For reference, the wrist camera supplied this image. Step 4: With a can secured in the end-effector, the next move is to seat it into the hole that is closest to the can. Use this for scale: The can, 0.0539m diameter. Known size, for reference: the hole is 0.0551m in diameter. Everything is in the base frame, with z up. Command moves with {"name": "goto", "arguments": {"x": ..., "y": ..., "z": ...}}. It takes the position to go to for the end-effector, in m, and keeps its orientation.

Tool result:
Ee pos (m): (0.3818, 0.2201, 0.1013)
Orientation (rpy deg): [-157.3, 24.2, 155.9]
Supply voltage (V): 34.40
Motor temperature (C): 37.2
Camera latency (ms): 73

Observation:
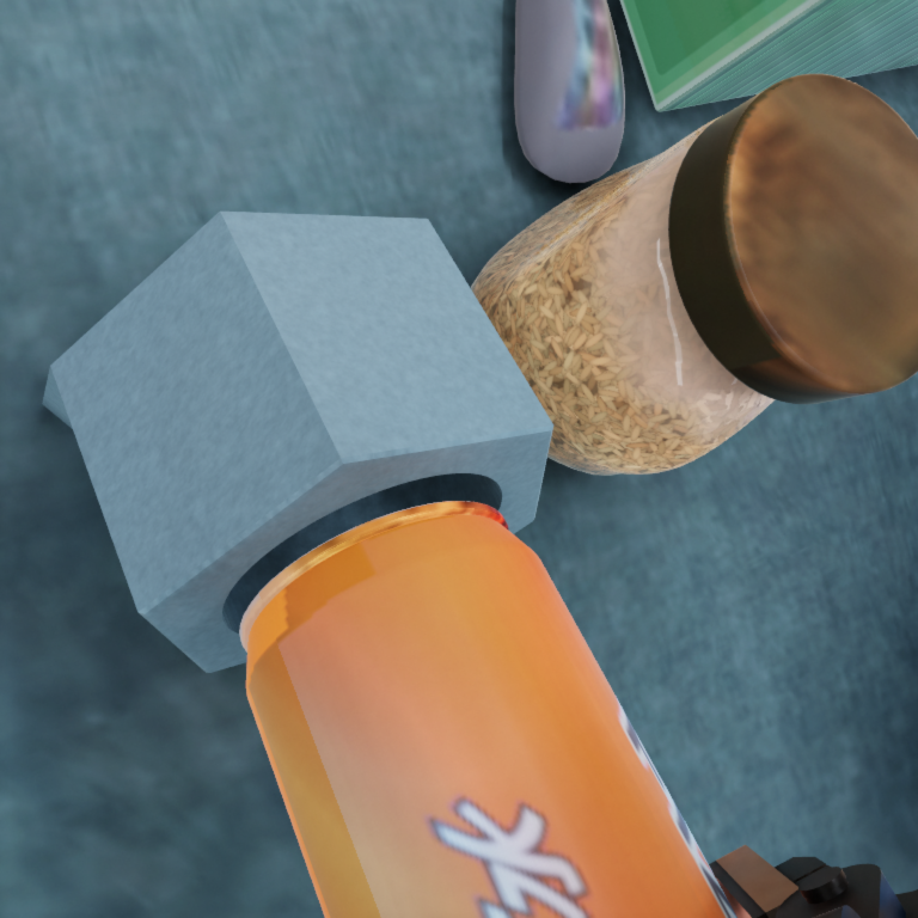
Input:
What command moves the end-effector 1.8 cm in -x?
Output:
{"name": "goto", "arguments": {"x": 0.3638, "y": 0.2201, "z": 0.1013}}
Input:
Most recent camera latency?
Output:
73 ms
